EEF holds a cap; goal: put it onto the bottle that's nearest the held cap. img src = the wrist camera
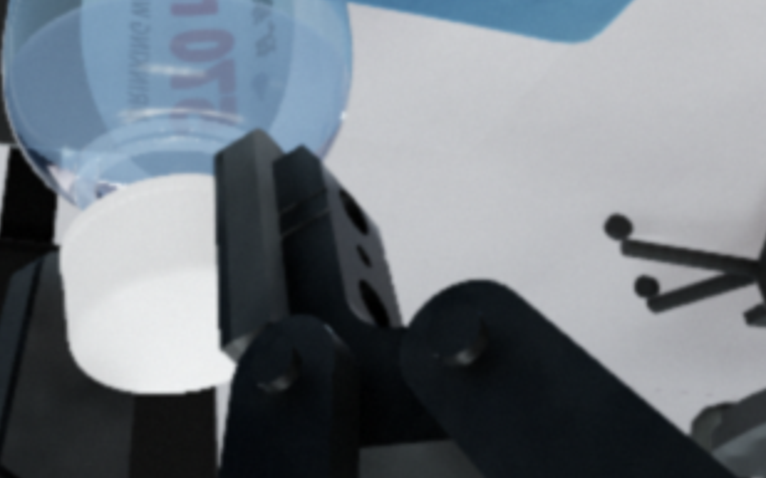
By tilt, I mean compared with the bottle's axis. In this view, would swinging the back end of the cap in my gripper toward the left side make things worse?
No

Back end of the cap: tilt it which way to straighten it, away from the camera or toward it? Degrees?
Away from the camera, 10°

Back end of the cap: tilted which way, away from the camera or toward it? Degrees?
Toward the camera, 10°

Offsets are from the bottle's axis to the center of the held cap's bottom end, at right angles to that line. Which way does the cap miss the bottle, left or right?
left

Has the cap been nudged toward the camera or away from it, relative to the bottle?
Toward it

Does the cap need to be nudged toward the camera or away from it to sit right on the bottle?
Away from it

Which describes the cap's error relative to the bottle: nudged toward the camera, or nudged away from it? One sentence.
It's nudged toward the camera.
